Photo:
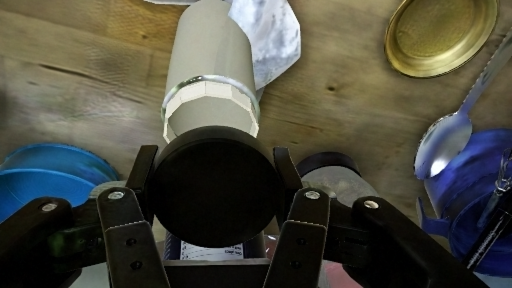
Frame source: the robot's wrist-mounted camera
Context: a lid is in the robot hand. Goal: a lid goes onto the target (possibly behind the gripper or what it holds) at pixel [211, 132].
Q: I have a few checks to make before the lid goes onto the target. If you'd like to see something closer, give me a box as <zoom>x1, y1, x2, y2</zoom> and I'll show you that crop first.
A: <zoom>80, 40, 310, 270</zoom>
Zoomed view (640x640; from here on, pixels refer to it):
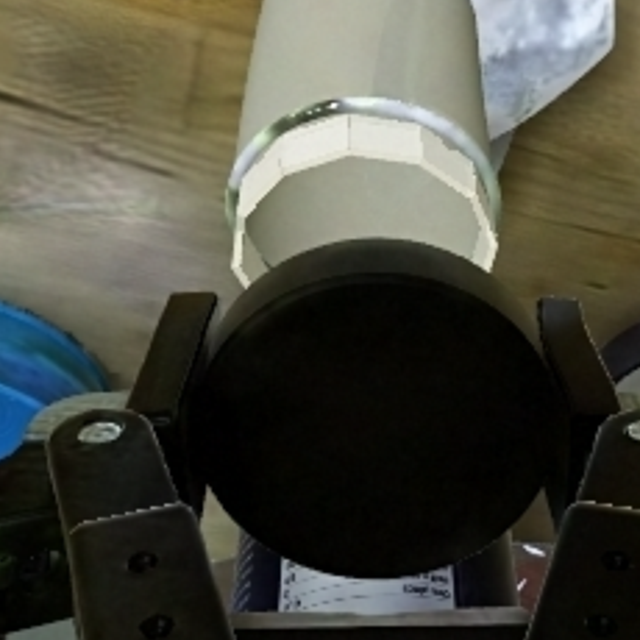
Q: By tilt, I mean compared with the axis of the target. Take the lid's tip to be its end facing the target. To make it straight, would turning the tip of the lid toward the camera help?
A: Yes
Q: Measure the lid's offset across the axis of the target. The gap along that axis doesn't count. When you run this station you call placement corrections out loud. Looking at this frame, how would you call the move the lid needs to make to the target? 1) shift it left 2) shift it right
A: 1
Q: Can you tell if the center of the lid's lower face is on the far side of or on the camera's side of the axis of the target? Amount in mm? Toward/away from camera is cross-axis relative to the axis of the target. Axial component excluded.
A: 0 mm
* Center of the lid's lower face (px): (378, 391)
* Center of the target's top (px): (365, 257)
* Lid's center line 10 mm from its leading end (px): (378, 427)
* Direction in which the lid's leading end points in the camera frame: [-0.09, -0.43, 0.90]
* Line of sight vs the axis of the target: 41°
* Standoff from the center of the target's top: 30 mm
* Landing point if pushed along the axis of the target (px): (377, 258)
